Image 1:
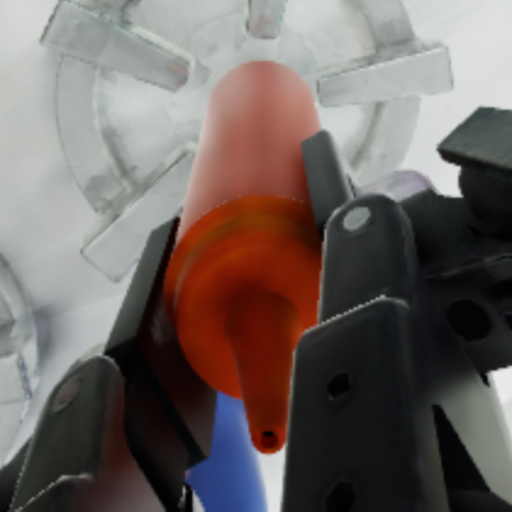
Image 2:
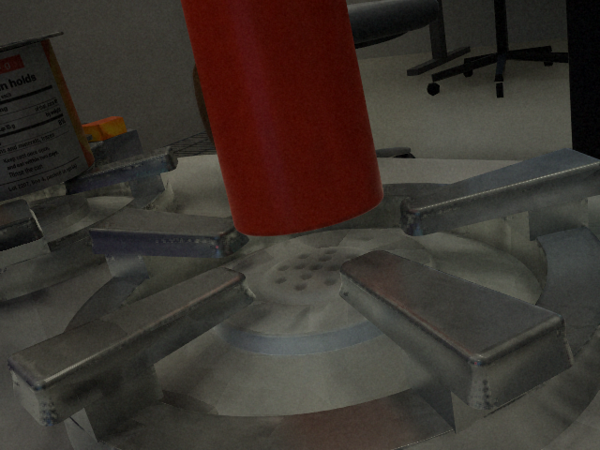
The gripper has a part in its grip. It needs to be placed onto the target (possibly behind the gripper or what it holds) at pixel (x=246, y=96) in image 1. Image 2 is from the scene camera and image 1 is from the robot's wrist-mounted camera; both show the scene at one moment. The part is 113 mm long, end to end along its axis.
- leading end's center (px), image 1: (261, 113)
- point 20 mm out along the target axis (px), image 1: (253, 118)
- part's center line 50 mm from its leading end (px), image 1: (262, 191)
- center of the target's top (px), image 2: (318, 266)
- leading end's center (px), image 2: (309, 213)
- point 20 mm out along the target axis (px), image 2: (303, 190)
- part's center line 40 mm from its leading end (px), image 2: (271, 40)
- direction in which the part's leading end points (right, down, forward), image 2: [0.21, 0.95, 0.23]
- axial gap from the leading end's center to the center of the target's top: 15.1 mm
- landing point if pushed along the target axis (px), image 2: (321, 270)
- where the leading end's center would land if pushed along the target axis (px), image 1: (255, 96)

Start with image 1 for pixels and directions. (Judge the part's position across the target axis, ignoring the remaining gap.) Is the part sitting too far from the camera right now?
Yes

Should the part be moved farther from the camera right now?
No

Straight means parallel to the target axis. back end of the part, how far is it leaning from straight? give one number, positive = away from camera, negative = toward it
-3°

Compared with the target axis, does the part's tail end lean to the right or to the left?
left

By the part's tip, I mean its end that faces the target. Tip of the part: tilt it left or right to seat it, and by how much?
Left by 6°

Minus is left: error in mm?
2.9 mm

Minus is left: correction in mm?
-2.9 mm
